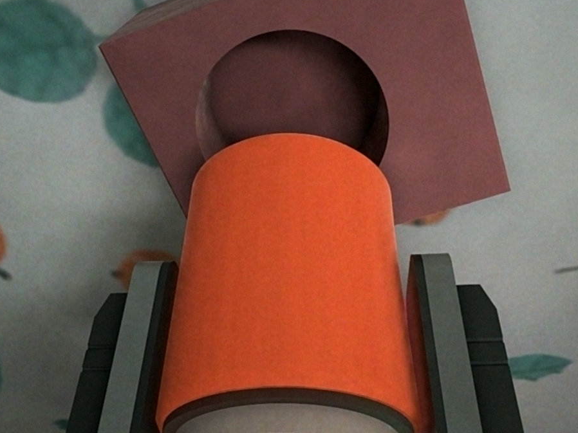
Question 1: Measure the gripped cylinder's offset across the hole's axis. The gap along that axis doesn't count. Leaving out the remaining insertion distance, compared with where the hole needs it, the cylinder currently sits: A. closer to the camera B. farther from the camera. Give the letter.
B
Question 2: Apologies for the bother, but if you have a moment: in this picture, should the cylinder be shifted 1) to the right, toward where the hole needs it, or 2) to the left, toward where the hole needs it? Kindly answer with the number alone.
2
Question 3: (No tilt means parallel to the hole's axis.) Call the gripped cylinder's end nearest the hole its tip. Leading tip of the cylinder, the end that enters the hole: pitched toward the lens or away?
Toward the lens
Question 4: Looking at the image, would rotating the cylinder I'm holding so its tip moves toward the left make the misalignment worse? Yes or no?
Yes
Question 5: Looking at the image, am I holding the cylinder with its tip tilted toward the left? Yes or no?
Yes
